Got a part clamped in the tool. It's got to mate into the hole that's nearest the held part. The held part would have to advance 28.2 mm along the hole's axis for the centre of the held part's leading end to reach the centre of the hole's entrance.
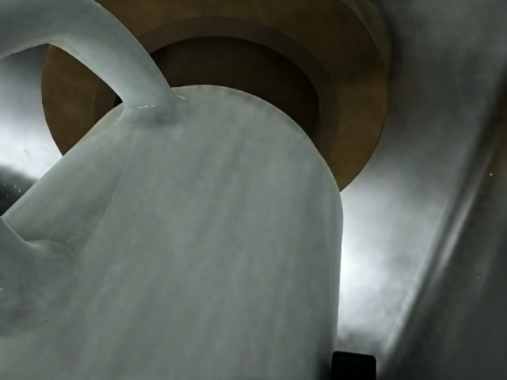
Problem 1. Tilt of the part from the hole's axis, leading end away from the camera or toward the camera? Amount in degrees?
away, 6°
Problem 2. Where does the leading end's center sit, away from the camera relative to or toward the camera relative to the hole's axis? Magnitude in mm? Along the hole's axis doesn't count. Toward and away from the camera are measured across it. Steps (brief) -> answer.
Leading end at [222, 179], hole at [219, 133]
Gap along the axis ≈ 28.2 mm
Pushed straight in, it lands at [223, 122]
Its miss has a component of 10.7 px toward the camera
Scale that way ≈ 2.17 px/mm
Offset = 10.7 / 2.17 = 4.9 mm
Final answer: toward, 4.9 mm
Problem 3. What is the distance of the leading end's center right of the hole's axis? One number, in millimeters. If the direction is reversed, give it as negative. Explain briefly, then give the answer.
Leading end at [222, 179], hole at [219, 133]
Gap along the axis ≈ 28.2 mm
Pushed straight in, it lands at [223, 122]
Its miss has a component of 3.5 px right
Scale that way ≈ 2.78 px/mm
Offset = 3.5 / 2.78 = 1.3 mm
Final answer: 1.3
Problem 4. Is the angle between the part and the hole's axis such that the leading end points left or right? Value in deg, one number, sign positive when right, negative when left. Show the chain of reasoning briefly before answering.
Leading end at [222, 179]
50 mm back along its center line: [161, 316]
If it were straight, that would be at [220, 333]
The difference has a component of 58.4 px left
At about 4.42 px/mm, that's 58.4 / 4.42 = 13.2 mm
Its tail end leans asin(13.2 / 50) = 15° that way, so its leading end points right
Final answer: 15
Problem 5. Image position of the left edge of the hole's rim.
[113, 130]
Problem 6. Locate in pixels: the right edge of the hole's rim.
[321, 136]
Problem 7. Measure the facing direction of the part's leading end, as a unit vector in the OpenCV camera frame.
[0.22, -0.63, 0.74]
